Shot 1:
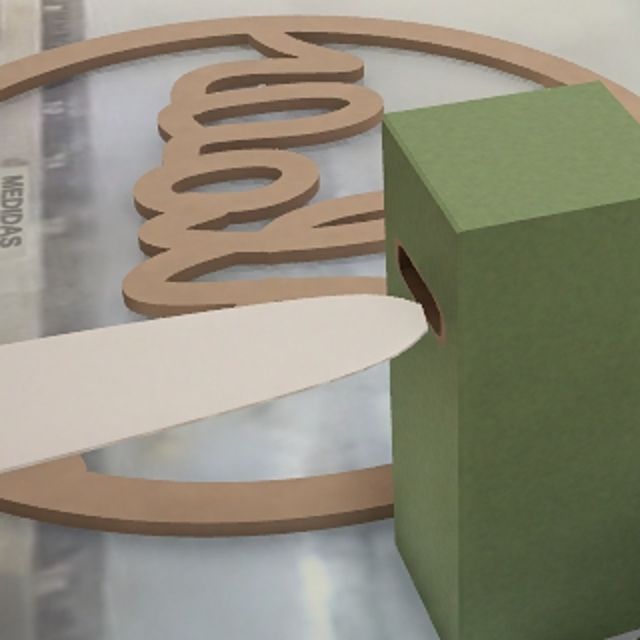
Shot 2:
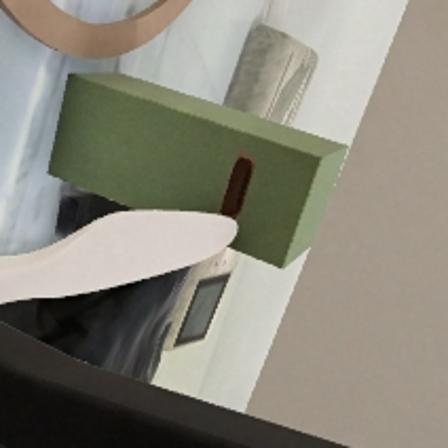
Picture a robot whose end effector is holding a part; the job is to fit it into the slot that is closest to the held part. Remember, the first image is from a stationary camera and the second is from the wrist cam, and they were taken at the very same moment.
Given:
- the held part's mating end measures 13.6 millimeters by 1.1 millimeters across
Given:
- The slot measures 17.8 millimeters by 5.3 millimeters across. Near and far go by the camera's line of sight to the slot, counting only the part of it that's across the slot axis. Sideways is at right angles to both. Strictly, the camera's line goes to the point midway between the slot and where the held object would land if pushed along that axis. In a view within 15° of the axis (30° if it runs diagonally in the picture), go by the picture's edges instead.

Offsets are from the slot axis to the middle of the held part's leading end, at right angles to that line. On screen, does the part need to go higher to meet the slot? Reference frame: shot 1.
Yes
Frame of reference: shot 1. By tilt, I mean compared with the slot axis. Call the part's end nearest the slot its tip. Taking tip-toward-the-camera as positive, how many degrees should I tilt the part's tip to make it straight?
-9 degrees
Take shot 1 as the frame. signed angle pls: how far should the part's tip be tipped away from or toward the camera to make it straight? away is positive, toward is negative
+9°
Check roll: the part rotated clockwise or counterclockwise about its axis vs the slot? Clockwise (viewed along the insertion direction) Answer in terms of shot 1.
Clockwise
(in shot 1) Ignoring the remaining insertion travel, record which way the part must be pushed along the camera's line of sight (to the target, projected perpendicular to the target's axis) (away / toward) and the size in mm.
Away, 11.2 mm
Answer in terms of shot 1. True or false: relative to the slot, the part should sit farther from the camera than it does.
True
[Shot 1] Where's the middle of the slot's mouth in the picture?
[419, 289]
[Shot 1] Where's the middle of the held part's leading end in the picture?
[424, 317]
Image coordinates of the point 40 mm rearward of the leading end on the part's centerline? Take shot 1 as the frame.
[93, 388]
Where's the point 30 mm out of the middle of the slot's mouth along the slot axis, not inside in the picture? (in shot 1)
[187, 335]
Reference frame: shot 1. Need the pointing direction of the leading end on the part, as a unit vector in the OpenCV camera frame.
[0.95, -0.20, 0.25]
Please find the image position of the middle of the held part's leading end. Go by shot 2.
[232, 236]
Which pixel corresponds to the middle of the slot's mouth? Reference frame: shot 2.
[236, 190]
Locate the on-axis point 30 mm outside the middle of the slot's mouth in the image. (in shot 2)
[191, 209]
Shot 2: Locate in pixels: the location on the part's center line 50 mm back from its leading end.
[136, 249]
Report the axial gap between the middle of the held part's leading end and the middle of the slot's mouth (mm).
2.9 mm
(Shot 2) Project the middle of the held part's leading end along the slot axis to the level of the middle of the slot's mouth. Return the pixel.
[236, 234]
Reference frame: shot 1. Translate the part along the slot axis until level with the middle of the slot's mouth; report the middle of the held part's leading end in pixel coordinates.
[446, 312]
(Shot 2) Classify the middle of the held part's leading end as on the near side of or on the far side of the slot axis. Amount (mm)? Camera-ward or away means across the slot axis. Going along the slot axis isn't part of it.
Far side, 5.5 mm
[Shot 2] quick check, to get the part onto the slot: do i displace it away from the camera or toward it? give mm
toward the camera, 5.5 mm
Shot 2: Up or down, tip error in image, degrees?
Down 9°
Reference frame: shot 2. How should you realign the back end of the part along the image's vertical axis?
Tilt it down
